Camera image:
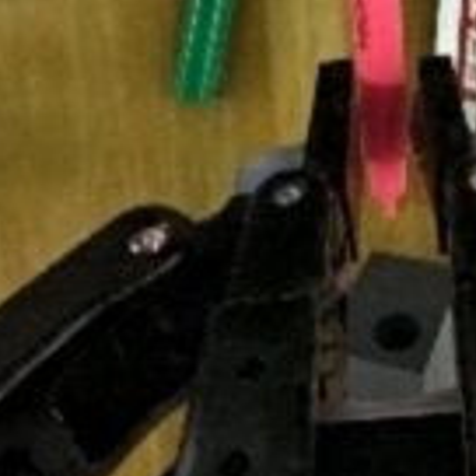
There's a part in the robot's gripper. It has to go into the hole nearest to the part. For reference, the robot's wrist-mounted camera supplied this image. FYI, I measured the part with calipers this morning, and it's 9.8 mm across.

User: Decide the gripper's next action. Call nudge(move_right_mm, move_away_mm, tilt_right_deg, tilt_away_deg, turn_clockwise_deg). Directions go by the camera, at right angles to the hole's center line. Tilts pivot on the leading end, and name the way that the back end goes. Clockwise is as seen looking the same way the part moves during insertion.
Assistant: nudge(-0.3, 0.0, 0, 9, 0)
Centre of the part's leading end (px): (390, 216)
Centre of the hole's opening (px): (397, 331)
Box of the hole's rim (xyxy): [373, 313, 420, 350]
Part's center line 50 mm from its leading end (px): (377, 34)
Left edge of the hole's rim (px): (373, 333)
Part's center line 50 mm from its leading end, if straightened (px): (377, 20)
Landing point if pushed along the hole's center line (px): (398, 331)
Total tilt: 8.9°
